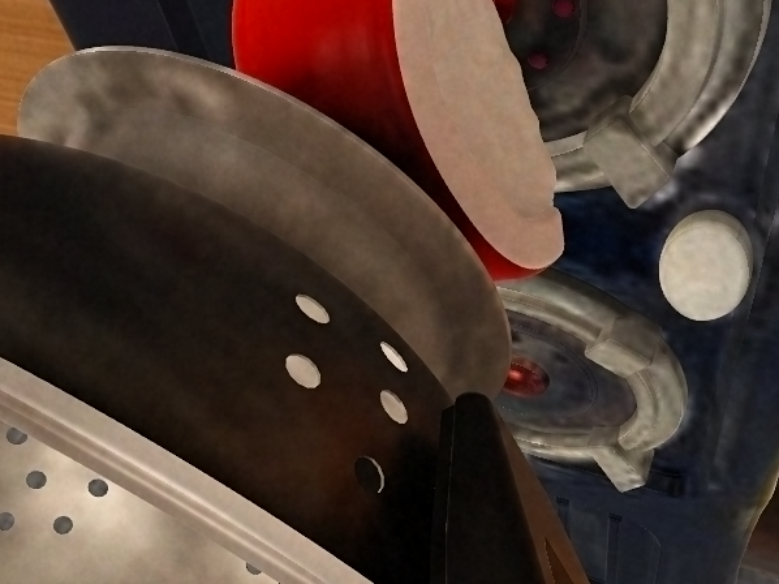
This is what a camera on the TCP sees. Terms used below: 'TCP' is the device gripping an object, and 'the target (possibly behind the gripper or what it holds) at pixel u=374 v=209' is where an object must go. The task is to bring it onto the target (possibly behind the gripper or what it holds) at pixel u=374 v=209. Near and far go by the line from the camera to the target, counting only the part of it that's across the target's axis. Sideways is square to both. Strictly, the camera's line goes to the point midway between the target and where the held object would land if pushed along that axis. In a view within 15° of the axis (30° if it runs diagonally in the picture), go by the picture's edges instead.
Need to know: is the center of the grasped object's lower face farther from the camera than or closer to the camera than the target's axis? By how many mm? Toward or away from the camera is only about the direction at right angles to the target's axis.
closer, 2.9 mm
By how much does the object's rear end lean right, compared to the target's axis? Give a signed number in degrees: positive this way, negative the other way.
-1
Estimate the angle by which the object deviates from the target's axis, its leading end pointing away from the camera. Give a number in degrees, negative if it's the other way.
-1
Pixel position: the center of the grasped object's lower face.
[260, 265]
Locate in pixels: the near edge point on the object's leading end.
[334, 114]
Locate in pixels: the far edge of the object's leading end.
[215, 356]
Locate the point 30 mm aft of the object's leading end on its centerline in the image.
[107, 501]
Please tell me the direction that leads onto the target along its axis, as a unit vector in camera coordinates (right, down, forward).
[0.37, -0.75, 0.55]
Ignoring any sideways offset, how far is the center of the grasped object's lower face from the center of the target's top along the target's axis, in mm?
16.7 mm
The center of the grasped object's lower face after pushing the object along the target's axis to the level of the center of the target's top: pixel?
[323, 163]
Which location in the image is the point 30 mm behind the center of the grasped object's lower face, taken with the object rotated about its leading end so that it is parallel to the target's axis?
[113, 502]
